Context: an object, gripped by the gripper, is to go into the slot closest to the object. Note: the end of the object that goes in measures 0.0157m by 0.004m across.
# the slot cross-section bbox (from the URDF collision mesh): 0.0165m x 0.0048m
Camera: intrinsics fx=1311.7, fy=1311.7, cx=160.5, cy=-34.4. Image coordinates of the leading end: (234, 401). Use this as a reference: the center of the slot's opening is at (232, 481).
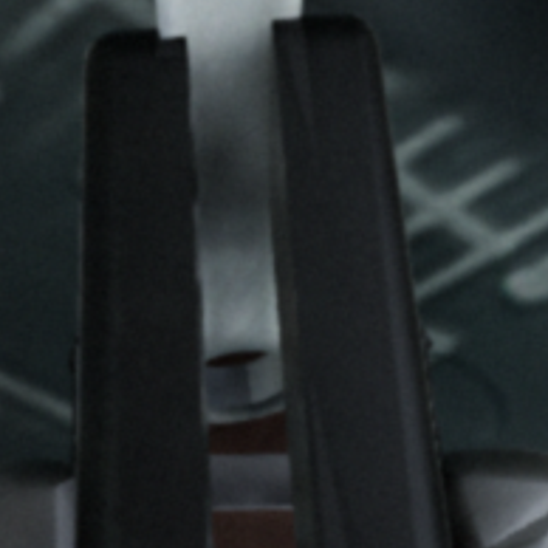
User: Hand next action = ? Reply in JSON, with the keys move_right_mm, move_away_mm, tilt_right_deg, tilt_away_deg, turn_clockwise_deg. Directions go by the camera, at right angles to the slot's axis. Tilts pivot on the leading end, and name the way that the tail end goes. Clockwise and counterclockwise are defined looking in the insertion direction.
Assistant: {"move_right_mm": -0.2, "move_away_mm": -6.7, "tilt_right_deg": 0, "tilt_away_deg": 6, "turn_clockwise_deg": 6}
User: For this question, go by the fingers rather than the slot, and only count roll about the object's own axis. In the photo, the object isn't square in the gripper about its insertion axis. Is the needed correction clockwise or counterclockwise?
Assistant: Clockwise
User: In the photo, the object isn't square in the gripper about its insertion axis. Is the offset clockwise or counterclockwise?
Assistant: Counterclockwise
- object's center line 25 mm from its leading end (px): (230, 259)
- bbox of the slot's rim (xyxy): [142, 456, 324, 508]
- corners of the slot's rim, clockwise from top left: (142, 459), (319, 456), (324, 505), (142, 508)
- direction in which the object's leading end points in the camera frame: [0.05, 0.70, 0.71]
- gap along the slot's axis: 0.24 cm
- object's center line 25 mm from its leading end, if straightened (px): (233, 234)
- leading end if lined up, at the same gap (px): (232, 468)
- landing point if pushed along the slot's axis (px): (234, 415)
